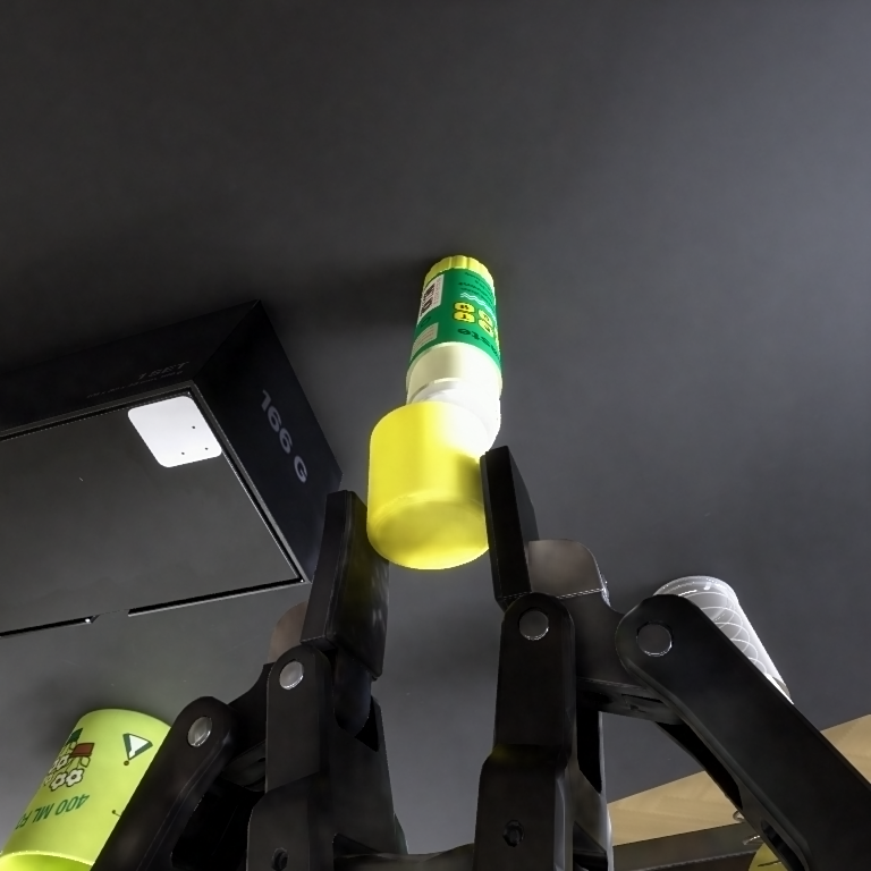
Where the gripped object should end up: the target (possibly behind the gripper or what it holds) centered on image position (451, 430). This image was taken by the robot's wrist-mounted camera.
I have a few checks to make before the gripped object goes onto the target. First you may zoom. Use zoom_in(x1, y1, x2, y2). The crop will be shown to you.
zoom_in(290, 370, 520, 600)
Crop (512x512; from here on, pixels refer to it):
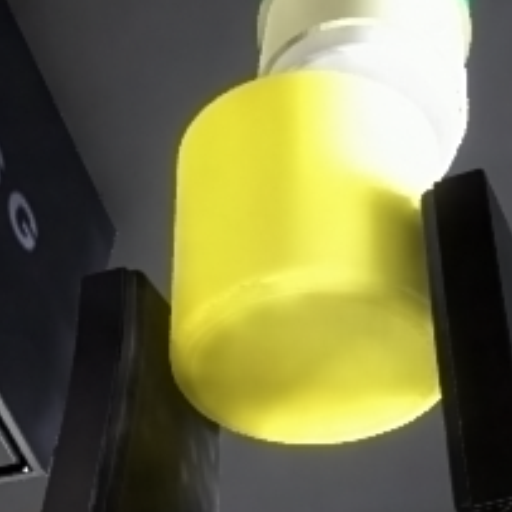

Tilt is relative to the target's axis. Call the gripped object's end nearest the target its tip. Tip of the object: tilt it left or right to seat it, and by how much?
Right by 6°

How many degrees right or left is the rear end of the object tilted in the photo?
6° right.

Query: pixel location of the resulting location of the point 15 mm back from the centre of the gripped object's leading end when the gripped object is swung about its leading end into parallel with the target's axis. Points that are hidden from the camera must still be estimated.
(300, 243)

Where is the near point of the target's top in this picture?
(366, 45)

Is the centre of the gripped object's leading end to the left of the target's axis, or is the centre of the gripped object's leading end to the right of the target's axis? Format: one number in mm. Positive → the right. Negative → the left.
-5.7

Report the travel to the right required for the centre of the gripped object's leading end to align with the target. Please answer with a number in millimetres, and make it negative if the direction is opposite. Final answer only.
5.7

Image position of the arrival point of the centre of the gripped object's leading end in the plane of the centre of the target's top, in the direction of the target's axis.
(311, 133)

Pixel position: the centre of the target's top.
(358, 134)

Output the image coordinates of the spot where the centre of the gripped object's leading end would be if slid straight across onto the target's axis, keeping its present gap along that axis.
(357, 166)

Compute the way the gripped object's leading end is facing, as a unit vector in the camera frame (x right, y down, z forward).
[-0.04, -0.71, 0.70]

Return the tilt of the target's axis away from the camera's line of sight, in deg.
33°

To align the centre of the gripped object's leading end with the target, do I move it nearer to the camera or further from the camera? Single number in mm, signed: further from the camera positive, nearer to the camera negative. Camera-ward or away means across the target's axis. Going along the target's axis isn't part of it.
-0.4

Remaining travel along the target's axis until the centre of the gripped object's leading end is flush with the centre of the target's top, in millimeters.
7.0 mm

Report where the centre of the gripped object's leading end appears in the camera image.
(308, 165)

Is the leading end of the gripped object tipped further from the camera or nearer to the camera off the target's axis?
nearer

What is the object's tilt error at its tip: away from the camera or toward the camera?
The tip is off by 12° toward the camera.

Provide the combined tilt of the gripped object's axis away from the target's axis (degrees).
13°
